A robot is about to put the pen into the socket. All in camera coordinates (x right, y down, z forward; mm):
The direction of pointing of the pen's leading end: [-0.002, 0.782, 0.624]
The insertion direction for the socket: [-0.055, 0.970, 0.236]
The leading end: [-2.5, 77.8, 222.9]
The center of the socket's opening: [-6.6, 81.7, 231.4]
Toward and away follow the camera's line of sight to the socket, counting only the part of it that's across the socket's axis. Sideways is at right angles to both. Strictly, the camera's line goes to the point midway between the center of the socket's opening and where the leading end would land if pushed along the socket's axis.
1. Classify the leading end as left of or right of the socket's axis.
right
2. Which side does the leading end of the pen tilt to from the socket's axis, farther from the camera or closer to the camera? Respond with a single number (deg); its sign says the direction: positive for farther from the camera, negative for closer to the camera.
25
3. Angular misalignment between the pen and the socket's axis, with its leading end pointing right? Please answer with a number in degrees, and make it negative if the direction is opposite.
2
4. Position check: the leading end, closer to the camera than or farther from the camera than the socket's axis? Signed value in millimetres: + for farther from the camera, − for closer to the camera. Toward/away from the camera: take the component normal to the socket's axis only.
-7
